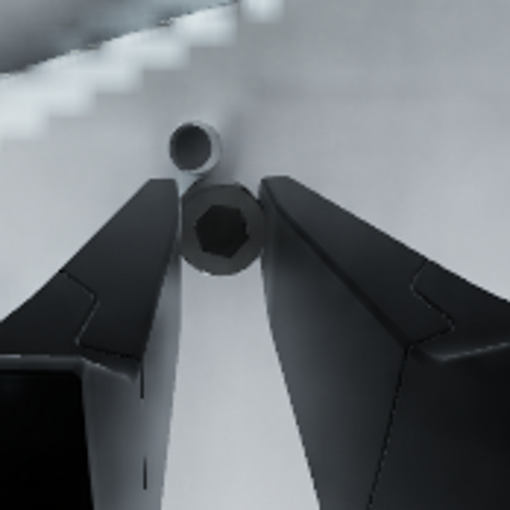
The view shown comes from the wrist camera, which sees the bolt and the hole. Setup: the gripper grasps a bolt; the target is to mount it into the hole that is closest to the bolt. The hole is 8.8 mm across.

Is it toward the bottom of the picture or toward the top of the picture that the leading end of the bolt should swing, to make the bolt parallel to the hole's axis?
Down
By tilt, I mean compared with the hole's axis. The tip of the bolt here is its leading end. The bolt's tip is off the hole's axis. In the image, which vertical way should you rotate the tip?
Down
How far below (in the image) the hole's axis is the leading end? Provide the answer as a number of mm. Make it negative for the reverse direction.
9.3
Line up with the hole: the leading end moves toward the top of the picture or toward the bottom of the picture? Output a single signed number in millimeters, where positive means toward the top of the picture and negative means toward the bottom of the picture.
9.3
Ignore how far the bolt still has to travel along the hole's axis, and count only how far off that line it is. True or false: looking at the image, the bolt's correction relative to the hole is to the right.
False
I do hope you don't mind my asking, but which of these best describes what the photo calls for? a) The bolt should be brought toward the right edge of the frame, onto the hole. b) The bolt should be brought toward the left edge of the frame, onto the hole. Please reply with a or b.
b
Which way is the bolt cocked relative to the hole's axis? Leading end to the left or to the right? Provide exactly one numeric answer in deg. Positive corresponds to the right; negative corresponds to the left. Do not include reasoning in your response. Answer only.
2
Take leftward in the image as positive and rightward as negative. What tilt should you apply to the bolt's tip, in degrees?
2°
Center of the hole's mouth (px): (195, 147)
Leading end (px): (207, 201)
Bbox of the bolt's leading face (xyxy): [183, 177, 231, 224]
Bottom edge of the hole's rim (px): (195, 173)
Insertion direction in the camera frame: [-0.05, 0.06, 1.00]
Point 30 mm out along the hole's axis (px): (216, 145)
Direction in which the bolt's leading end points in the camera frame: [0.00, -0.02, 1.00]
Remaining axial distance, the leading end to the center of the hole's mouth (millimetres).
Can't tell exactly from nearly end-on: roughly 0 to 8 mm. A look from the side would help.
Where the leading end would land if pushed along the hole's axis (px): (207, 200)
